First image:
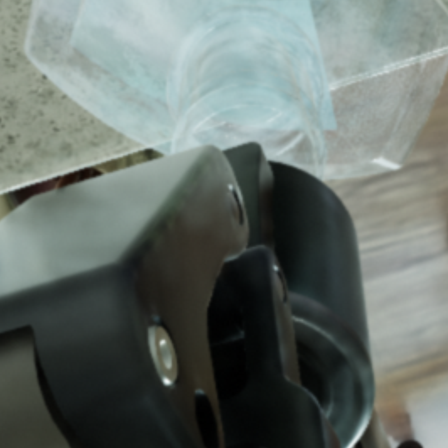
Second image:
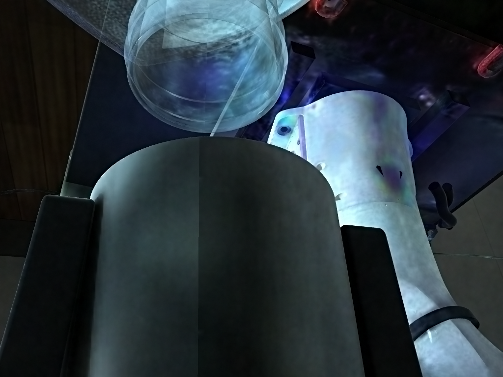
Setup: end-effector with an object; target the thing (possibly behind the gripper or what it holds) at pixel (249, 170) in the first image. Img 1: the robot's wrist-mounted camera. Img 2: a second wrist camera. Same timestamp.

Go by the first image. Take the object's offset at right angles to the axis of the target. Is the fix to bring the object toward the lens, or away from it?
Away from the lens, 2 mm.
